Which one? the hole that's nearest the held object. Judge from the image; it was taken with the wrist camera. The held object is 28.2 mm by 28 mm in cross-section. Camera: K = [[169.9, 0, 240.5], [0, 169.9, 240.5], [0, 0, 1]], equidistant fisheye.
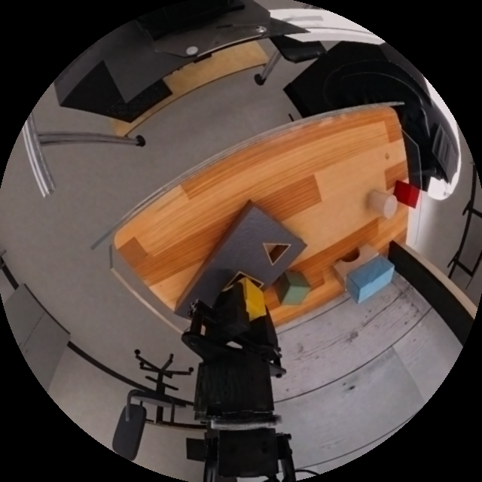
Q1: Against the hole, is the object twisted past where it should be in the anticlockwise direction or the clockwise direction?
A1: clockwise

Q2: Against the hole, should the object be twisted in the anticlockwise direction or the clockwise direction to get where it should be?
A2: anticlockwise

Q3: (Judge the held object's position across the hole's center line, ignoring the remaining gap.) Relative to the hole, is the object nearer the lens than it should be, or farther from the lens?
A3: Nearer

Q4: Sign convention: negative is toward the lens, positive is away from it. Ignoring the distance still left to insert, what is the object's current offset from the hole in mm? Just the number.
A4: -3.2

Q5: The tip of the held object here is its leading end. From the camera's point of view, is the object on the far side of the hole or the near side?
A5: The near side
